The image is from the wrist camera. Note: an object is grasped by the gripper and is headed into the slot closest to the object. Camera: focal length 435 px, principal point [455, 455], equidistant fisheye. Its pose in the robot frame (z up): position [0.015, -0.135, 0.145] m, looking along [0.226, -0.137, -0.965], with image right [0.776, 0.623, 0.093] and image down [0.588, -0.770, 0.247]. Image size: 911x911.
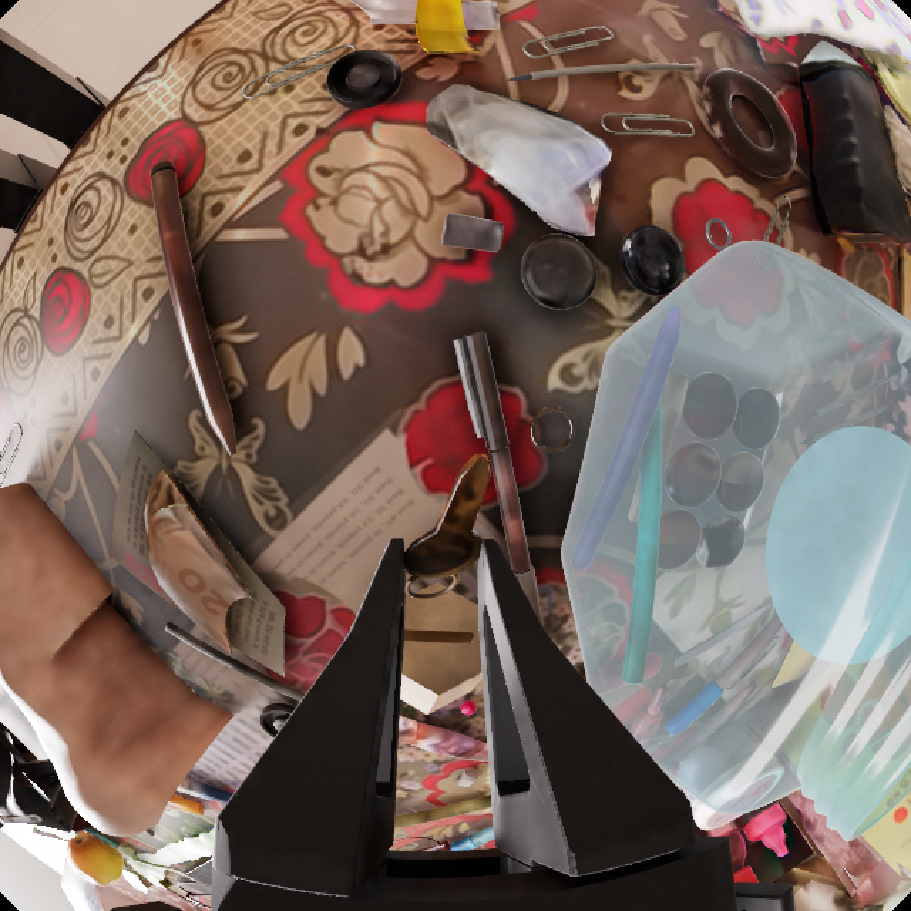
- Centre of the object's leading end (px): [426, 597]
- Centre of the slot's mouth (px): [437, 636]
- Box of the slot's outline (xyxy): [400, 629, 474, 642]
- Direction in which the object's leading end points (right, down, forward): [-0.24, 0.74, 0.63]
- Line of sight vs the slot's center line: 19.9 deg
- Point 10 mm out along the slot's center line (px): [441, 625]
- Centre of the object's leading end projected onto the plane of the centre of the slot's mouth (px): [423, 611]
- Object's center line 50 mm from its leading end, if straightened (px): [448, 491]
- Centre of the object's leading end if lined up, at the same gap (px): [442, 624]
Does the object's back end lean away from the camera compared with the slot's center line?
Yes
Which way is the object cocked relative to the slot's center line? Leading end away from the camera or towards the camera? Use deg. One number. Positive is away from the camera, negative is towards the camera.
-7.3
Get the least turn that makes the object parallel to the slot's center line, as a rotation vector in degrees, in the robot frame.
[7, 0, 5]
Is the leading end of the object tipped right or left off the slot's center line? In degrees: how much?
Left, 4.7 deg
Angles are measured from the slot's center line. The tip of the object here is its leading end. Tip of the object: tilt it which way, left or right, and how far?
4.7° to the right
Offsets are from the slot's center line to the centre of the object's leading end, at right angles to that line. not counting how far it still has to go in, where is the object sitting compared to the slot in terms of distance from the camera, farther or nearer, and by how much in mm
farther, 6.8 mm
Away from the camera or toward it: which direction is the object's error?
Away from the camera.
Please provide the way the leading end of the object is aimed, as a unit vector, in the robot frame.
[0.39, -0.80, -0.45]
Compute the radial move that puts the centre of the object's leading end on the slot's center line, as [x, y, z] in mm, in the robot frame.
[6.1, -1.3, 6.8]
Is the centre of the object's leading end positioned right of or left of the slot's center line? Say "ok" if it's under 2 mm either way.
Left
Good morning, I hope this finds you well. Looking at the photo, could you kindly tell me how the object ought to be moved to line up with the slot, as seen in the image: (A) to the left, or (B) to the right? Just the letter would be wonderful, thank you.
B
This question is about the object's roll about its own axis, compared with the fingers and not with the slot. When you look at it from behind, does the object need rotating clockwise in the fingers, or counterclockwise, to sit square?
clockwise
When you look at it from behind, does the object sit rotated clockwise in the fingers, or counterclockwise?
counterclockwise
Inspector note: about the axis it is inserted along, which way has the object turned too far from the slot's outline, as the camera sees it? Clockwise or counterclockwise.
counterclockwise
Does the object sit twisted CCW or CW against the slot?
It sits twisted 12.4° CCW.
